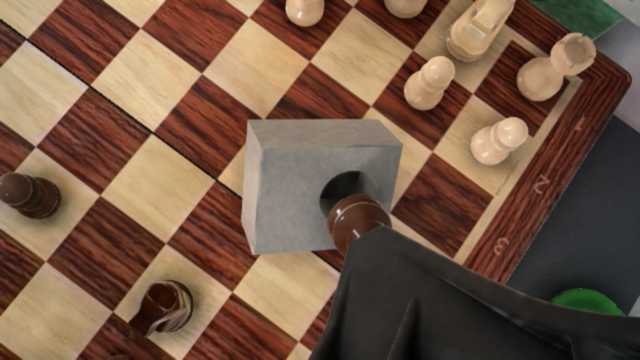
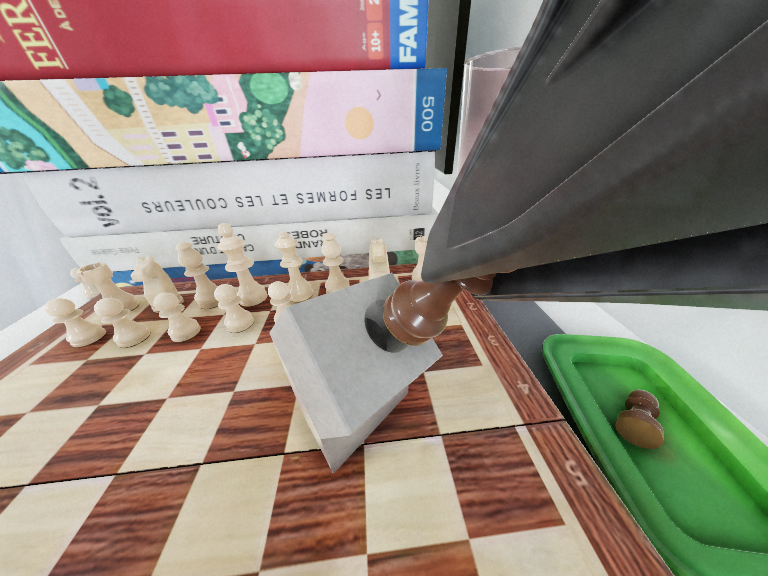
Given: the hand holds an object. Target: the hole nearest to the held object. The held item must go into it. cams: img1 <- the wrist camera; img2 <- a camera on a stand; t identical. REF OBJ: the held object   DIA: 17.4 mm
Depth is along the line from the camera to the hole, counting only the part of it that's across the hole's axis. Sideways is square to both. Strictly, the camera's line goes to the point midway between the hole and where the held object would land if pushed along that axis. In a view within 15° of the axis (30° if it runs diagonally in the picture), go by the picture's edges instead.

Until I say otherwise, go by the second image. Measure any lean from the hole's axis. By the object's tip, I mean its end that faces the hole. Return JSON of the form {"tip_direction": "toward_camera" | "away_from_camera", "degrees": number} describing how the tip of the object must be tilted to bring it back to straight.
{"tip_direction": "toward_camera", "degrees": 4}

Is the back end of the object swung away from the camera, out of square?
No

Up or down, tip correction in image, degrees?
Up 5°

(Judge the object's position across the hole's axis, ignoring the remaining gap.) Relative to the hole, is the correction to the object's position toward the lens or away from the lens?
Away from the lens

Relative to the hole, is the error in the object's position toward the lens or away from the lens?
Toward the lens

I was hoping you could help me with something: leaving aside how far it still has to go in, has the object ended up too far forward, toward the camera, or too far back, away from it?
forward

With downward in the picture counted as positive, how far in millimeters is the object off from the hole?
+1 mm

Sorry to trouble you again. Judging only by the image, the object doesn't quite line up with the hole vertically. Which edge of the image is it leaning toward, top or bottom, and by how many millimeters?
Bottom, 1 mm
